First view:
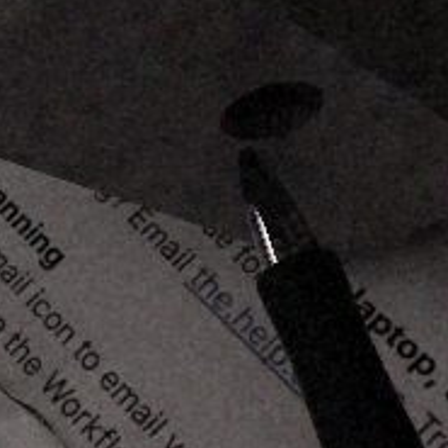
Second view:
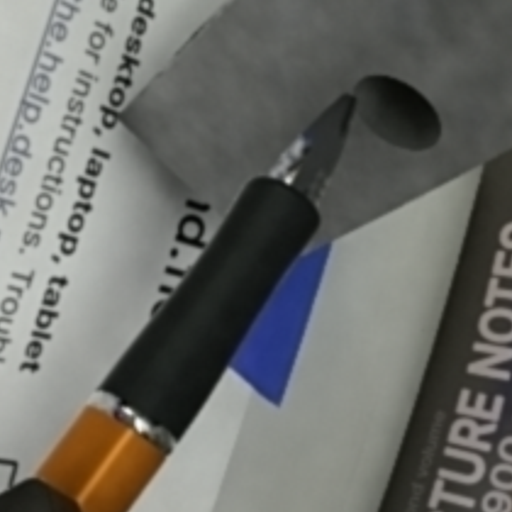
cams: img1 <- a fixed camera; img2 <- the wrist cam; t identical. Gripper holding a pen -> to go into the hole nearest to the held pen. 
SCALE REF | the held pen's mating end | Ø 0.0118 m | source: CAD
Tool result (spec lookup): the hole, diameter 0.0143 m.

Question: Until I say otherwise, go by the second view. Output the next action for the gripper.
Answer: Tilt the pen's rear end 4° left and 7° toward the camera, pivoting on its leading end. Move the pen 7 mm right. Then guide it straight in.
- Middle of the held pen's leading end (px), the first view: [245, 151]
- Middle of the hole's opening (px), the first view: [272, 112]
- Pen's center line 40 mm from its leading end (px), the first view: [359, 419]
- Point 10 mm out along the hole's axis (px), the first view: [289, 178]
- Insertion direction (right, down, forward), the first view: [-0.18, -0.92, 0.33]
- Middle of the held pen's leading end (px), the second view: [350, 98]
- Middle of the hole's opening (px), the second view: [396, 113]
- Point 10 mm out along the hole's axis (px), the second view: [361, 162]
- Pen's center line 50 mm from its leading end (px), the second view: [151, 396]
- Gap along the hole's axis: 2 mm
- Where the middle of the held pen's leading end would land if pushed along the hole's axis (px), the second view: [358, 88]
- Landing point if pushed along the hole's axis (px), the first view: [242, 137]
